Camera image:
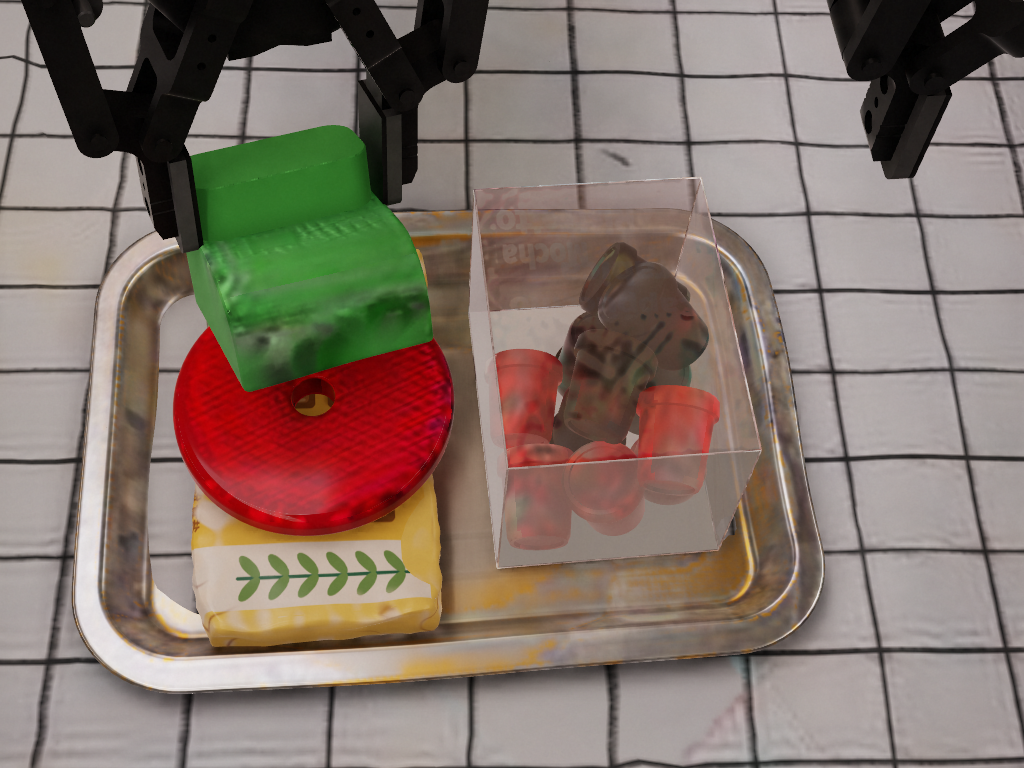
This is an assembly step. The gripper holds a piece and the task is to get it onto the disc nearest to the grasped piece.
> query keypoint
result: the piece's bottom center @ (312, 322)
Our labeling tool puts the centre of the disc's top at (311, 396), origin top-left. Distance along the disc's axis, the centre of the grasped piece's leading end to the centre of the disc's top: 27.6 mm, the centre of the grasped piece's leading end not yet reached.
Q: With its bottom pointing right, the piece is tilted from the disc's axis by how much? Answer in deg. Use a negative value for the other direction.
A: 1
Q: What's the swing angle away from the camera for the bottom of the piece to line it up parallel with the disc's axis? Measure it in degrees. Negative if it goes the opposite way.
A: 26
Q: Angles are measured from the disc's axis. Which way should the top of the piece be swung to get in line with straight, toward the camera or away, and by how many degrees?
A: Toward the camera, 26°
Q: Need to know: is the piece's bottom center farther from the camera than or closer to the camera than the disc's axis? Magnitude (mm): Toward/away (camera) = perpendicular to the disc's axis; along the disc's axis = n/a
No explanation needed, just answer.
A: 12.8 mm farther
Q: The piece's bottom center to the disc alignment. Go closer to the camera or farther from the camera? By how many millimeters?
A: 12.8 mm closer
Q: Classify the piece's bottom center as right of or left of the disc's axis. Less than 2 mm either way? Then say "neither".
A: right
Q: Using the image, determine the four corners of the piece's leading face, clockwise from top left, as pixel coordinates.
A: (195, 303), (370, 258), (436, 341), (245, 395)
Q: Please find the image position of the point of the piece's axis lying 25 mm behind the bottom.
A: (302, 256)
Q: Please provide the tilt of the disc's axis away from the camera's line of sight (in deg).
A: 30
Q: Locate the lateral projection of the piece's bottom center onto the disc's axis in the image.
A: (305, 355)
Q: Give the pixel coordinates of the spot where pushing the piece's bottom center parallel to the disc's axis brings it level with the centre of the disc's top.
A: (318, 364)
